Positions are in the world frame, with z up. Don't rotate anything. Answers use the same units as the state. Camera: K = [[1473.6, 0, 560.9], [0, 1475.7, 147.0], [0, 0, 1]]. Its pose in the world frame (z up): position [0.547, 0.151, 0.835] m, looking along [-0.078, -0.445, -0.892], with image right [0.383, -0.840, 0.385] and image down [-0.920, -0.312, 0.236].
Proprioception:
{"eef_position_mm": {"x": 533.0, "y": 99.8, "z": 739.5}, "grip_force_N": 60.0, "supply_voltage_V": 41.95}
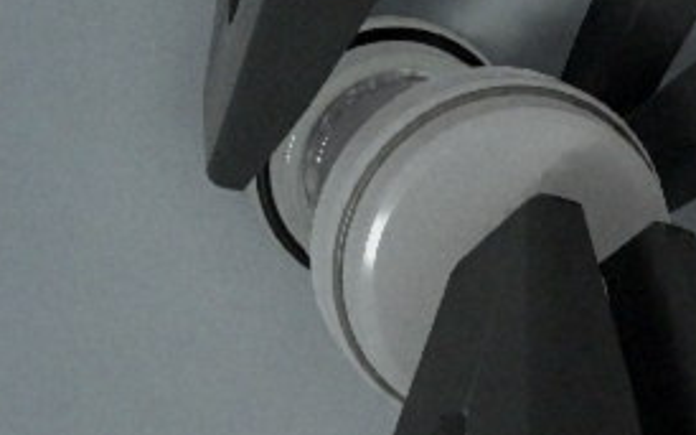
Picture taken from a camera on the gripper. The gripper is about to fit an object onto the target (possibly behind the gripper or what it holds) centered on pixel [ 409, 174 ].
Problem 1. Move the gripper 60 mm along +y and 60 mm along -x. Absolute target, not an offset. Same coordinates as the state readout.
{"x": 473.0, "y": 159.8, "z": 739.5}
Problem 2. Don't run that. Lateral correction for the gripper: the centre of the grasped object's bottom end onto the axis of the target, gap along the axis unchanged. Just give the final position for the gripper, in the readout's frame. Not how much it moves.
{"x": 532.4, "y": 97.9, "z": 739.5}
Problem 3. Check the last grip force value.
60.0 N
